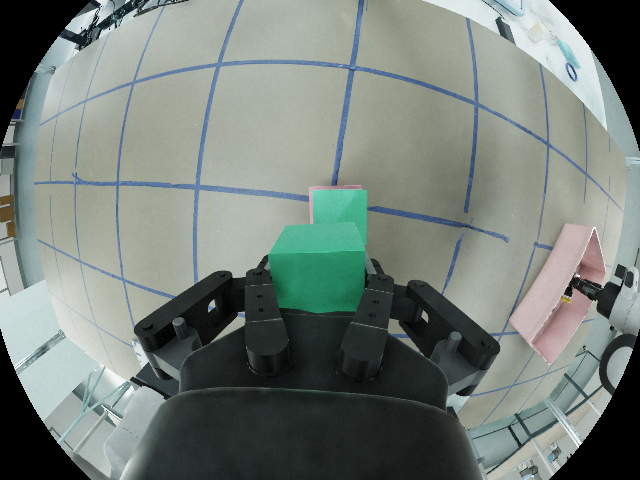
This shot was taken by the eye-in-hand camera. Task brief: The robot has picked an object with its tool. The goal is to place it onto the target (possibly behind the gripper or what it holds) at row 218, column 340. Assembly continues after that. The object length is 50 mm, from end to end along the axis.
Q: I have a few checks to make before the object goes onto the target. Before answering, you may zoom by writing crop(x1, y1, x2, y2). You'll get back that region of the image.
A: crop(220, 150, 400, 330)
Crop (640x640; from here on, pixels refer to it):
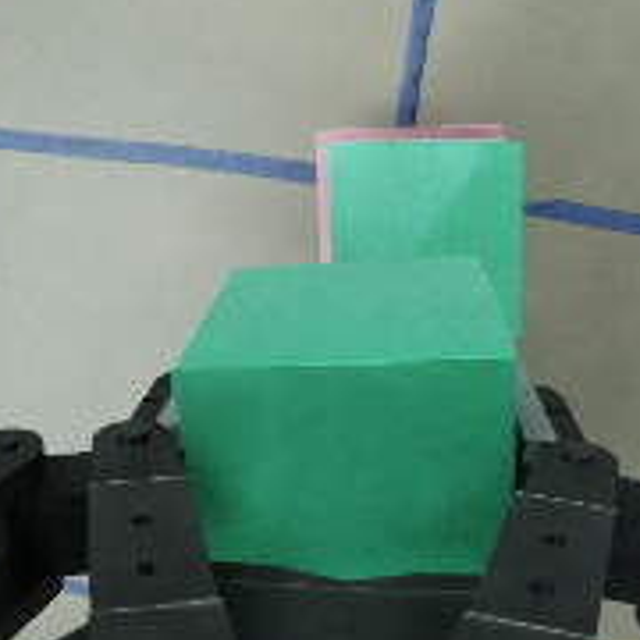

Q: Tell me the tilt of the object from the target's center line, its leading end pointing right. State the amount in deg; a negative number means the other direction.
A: 0

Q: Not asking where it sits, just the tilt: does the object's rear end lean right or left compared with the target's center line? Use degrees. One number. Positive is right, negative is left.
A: 0

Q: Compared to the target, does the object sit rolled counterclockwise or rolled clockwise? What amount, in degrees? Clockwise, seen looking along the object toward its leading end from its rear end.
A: 2 deg counterclockwise

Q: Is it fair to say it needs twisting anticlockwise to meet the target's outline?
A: No

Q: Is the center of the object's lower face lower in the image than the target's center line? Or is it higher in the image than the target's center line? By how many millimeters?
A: 21 mm lower

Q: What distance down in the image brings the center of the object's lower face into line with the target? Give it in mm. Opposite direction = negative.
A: -21

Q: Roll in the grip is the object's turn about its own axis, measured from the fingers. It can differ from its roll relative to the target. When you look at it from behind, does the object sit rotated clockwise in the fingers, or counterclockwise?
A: counterclockwise

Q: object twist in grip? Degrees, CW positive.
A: -6°

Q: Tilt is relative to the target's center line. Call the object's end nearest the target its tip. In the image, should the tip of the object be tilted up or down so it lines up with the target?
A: down

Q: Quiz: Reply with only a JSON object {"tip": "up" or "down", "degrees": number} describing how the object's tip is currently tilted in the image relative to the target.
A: {"tip": "up", "degrees": 7}

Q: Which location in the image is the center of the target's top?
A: (428, 243)

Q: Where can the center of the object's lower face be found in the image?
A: (360, 370)

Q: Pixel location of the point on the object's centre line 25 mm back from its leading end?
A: (357, 428)

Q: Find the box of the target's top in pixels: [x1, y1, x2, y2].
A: [326, 140, 524, 344]

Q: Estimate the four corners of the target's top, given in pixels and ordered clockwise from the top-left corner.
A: (326, 143), (524, 140), (523, 340), (333, 344)

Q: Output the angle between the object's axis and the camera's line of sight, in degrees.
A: 24

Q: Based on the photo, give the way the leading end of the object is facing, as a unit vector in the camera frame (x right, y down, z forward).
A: [0.03, -0.35, 0.94]

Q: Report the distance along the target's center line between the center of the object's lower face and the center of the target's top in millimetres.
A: Unclear when looking along the axis: probably 32 to 53 mm. A side view would settle it.
